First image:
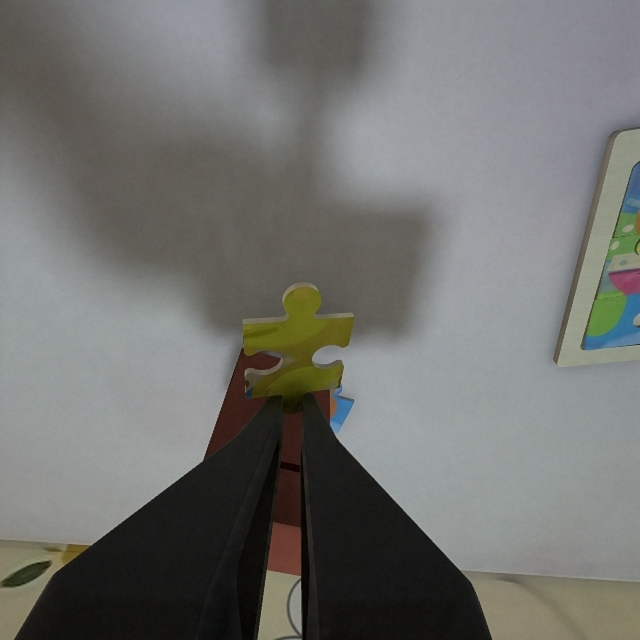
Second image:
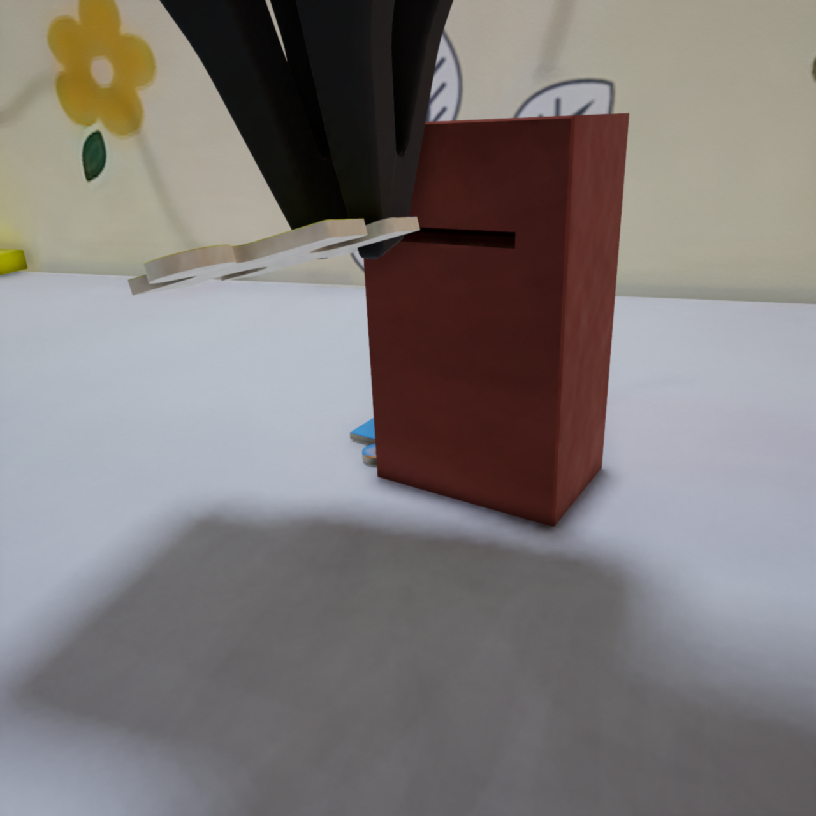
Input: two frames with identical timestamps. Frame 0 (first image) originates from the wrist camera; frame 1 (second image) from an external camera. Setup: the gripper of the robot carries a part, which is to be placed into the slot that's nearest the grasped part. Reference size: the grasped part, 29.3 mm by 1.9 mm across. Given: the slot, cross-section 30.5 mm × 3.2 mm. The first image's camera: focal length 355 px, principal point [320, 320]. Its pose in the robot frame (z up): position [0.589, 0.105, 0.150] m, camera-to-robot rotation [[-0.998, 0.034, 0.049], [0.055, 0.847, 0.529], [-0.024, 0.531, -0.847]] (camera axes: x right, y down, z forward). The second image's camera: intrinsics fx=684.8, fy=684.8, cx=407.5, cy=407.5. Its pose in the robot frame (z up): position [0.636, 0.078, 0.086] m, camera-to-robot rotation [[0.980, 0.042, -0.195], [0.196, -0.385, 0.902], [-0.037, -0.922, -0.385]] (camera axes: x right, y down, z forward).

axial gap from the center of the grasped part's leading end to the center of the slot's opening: 33 mm
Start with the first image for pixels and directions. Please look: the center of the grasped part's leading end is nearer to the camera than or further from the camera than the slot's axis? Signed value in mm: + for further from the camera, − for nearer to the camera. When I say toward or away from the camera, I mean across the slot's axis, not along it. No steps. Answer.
-4
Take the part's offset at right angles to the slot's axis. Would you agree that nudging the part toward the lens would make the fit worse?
Yes
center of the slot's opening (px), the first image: [274, 463]
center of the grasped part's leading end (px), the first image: [291, 411]
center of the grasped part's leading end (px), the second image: [361, 244]
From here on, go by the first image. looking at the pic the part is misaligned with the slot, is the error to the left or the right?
to the left
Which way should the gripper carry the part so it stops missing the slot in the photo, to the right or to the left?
It should carry it to the right.
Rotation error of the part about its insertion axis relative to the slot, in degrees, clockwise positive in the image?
-16
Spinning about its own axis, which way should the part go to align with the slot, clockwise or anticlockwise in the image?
It should go clockwise.
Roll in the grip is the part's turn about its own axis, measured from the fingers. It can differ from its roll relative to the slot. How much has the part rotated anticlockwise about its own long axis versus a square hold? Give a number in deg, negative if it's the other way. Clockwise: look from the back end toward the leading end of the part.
13
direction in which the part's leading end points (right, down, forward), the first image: [-0.10, 0.77, 0.63]
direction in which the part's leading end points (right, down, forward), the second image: [0.35, -0.26, 0.90]
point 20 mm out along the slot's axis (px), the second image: [395, 252]
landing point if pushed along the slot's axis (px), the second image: [458, 218]
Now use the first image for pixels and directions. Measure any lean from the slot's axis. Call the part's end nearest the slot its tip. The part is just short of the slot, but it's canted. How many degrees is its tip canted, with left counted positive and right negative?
-11°
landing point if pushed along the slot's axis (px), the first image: [267, 470]
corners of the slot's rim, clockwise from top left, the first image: [236, 450], [312, 468], [311, 475], [234, 458]
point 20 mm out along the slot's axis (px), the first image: [288, 430]
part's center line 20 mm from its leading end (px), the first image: [295, 369]
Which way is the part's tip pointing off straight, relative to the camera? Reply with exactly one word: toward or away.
away
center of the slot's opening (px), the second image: [448, 236]
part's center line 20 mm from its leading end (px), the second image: [303, 251]
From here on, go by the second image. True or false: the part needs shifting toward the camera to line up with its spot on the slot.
False
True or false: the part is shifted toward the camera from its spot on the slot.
True
